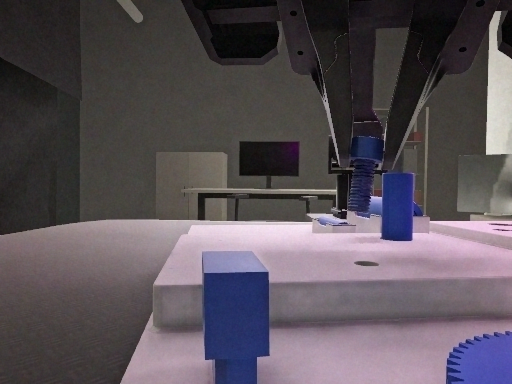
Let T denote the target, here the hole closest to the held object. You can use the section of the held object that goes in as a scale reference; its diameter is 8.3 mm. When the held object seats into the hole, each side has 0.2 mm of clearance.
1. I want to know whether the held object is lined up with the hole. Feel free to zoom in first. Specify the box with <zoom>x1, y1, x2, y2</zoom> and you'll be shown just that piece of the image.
<zoom>250, 140, 430, 320</zoom>
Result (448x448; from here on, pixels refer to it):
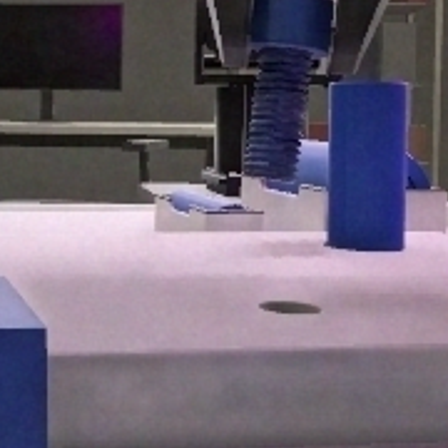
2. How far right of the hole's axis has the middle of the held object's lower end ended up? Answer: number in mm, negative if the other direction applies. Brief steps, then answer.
Leading end at (269, 179), hole at (290, 307)
Gap along the axis ≈ 19.0 mm
Pushed straight in, it lands at (267, 301)
Its miss has a component of 23.3 px left
Scale that way ≈ 6.83 px/mm
Offset = 23.3 / 6.83 = 3.4 mm
So: -3.4
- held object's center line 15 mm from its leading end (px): (283, 83)
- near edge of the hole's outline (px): (290, 313)
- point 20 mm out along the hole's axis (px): (292, 174)
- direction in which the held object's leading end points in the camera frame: [-0.16, 0.99, -0.04]
